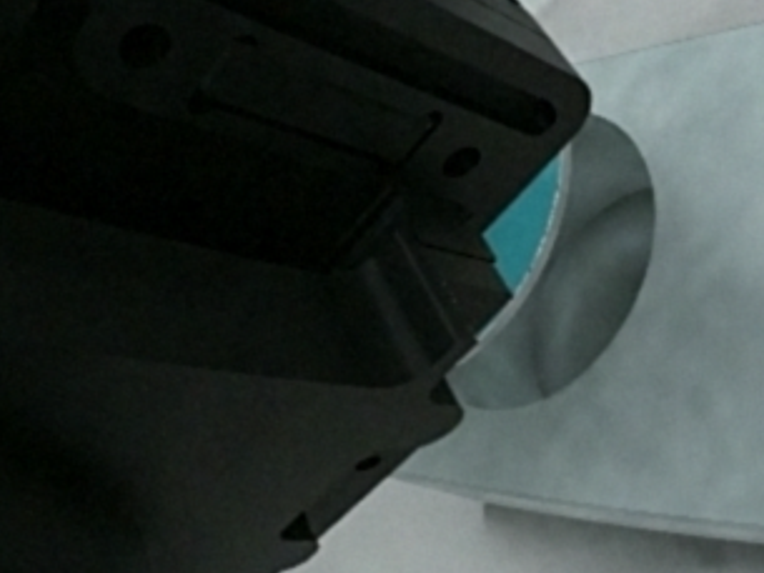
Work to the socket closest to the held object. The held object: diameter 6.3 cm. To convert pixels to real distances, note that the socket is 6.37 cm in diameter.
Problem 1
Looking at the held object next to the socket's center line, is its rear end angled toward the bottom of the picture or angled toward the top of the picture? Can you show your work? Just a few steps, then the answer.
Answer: Leading end at (445, 214)
10 mm back along its center line: (404, 195)
If it were straight, that would be at (406, 193)
The difference has a component of 2.2 px toward the bottom of the picture
At about 5.51 px/mm, that's 2.2 / 5.51 = 0.4 mm
Its rear end leans asin(0.4 / 10) = 2° that way, so its leading end points toward the top of the picture
So: Down
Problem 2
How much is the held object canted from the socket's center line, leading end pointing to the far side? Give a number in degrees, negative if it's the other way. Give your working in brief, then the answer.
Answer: If it were straight, the held object would be seen about 53° from end-on
It's seen about 55° from end-on
Its rear end leans 55 - 53 = 2° to the far side, so its leading end points to the near side
So: -2
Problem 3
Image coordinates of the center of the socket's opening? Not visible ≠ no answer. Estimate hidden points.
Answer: (523, 254)
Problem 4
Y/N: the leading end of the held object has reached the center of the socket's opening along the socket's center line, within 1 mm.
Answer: No
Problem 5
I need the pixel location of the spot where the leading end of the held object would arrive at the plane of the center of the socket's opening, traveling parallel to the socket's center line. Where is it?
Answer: (521, 253)
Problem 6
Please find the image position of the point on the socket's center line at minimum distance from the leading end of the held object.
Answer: (447, 215)
